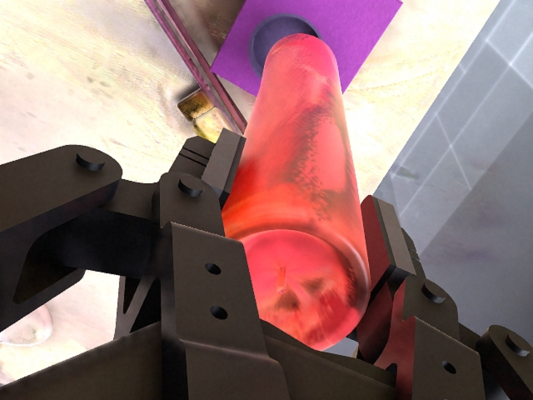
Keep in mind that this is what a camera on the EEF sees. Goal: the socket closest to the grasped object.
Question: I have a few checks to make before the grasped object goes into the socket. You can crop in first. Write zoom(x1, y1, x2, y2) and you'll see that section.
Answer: zoom(190, 0, 410, 220)
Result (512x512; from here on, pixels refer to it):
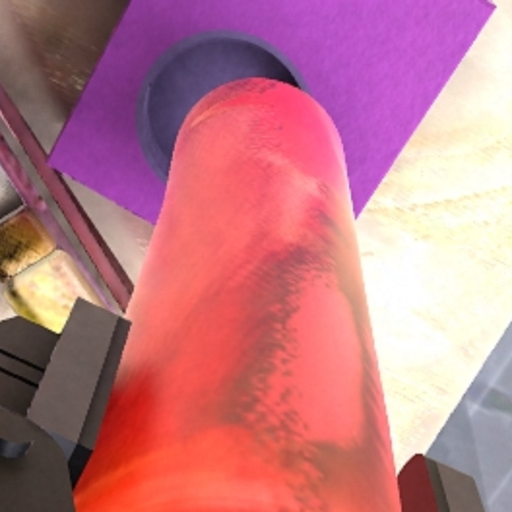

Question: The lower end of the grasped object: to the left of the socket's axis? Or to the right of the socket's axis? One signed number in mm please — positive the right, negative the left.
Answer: 8.6

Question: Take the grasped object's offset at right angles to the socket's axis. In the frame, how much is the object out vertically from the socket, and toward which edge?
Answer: 2.7 mm, toward the bottom edge

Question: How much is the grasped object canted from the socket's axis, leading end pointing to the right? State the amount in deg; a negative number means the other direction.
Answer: 0.3

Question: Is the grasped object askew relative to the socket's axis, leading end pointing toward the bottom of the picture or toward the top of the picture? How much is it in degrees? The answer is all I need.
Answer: Down, 1.2 degrees
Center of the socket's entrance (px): (224, 122)
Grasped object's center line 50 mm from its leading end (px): (249, 232)
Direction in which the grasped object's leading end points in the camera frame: [0.09, -0.46, 0.88]
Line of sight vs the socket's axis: 14.3 degrees
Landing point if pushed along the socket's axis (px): (261, 134)
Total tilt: 1.3 degrees
